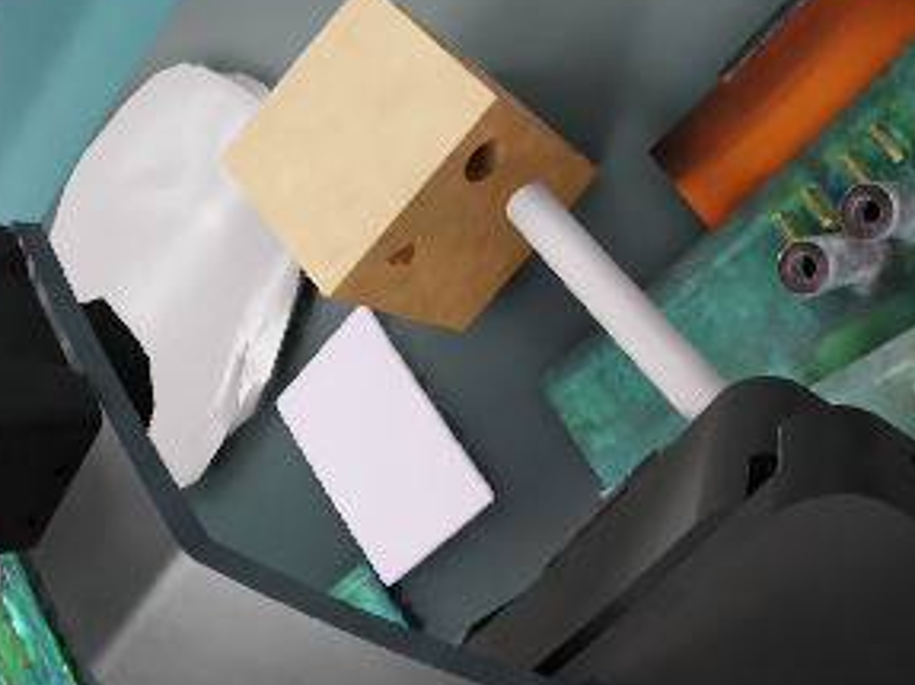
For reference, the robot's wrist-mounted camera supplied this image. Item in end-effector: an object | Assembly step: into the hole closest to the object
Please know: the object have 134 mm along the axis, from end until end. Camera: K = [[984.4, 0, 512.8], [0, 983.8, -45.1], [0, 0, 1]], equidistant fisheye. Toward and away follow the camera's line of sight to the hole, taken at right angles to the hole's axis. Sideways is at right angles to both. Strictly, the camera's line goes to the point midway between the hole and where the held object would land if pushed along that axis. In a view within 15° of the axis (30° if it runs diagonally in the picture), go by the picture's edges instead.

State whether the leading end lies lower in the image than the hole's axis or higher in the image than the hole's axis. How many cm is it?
0.04 cm lower

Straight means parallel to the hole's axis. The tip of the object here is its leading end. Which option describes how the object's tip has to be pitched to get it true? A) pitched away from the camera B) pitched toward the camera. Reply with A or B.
B

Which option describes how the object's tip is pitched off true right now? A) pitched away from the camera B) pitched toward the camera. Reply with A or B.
A

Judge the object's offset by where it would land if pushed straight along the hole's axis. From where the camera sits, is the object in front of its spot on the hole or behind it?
behind

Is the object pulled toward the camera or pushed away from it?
pushed

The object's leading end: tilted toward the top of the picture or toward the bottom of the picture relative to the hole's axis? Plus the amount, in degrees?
5° up
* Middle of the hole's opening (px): (485, 160)
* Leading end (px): (524, 198)
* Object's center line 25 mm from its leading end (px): (597, 281)
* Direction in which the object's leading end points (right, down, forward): [-0.56, -0.51, 0.64]
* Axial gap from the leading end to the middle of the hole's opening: 0.83 cm
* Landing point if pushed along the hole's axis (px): (498, 175)
